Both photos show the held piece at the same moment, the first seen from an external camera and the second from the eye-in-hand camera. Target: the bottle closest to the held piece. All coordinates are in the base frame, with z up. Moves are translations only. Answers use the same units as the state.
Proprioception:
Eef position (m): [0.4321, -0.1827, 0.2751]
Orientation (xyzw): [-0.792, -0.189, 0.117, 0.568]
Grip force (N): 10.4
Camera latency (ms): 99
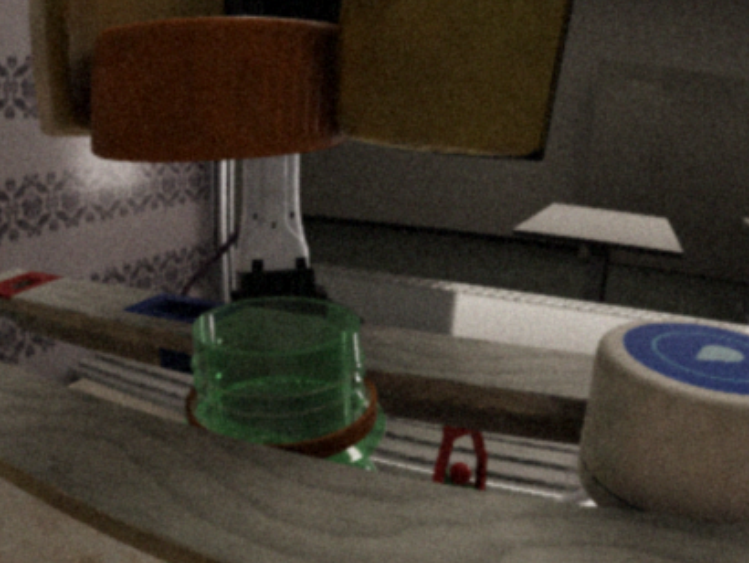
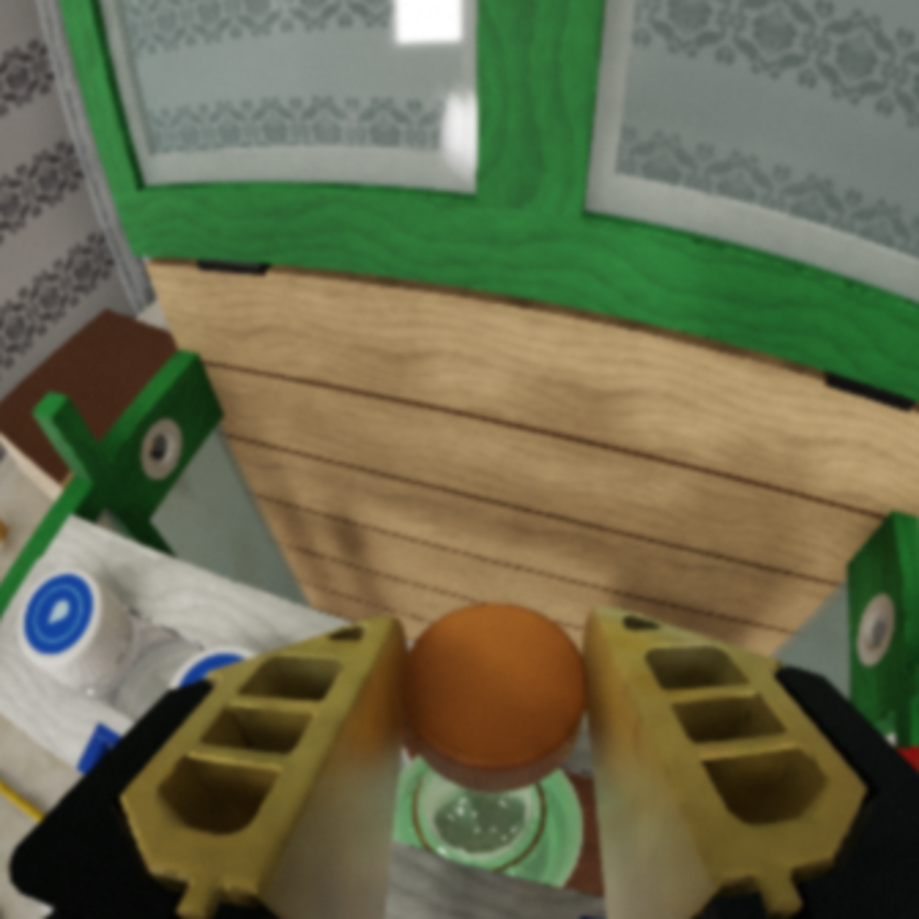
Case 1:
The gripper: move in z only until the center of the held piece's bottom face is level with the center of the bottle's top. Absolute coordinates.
[0.4321, -0.1827, 0.2493]
